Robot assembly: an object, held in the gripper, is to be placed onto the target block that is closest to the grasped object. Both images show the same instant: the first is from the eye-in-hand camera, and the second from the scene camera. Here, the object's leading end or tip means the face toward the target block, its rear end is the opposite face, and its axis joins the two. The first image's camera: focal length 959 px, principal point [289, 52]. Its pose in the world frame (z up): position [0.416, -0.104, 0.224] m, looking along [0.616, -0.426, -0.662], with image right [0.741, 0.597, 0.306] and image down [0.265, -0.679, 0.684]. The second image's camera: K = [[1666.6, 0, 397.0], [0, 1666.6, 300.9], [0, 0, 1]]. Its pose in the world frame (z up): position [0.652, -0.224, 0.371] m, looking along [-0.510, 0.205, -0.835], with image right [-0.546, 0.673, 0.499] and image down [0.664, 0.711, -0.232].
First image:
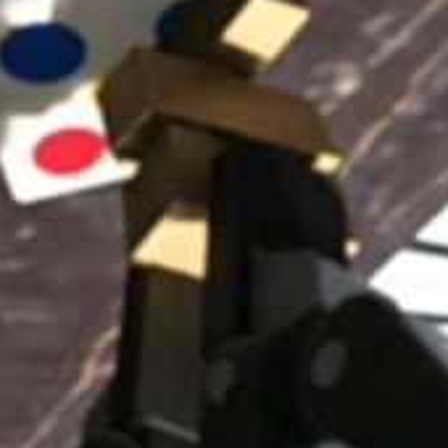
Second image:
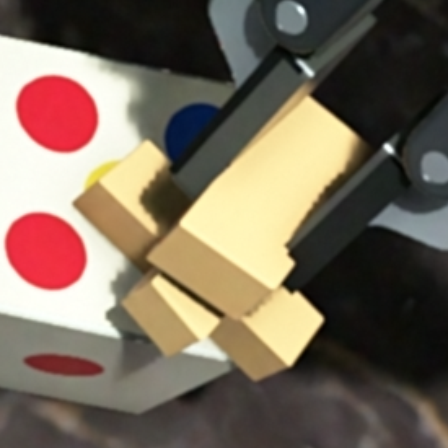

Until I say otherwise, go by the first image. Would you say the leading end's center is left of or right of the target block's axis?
Left
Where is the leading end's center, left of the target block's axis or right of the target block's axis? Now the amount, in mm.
1 mm left
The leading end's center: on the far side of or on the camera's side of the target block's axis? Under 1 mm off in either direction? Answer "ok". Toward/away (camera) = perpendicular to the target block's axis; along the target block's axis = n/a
Far side
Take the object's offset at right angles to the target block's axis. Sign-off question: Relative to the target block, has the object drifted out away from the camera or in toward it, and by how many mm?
Out away from the camera, 2 mm
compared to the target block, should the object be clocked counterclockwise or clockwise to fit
clockwise
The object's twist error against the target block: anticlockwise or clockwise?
The twist error is anticlockwise.
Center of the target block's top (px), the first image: [232, 159]
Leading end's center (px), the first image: [235, 181]
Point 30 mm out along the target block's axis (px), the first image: [285, 312]
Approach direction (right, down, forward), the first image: [-0.31, -0.68, 0.66]
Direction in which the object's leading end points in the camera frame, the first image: [-0.18, -0.71, 0.68]
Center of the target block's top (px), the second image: [251, 230]
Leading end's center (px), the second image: [245, 221]
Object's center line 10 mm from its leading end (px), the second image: [270, 197]
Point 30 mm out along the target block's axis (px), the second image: [334, 178]
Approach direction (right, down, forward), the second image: [-0.50, 0.23, 0.84]
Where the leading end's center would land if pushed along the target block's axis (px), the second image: [238, 226]
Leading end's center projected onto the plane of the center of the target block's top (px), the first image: [230, 169]
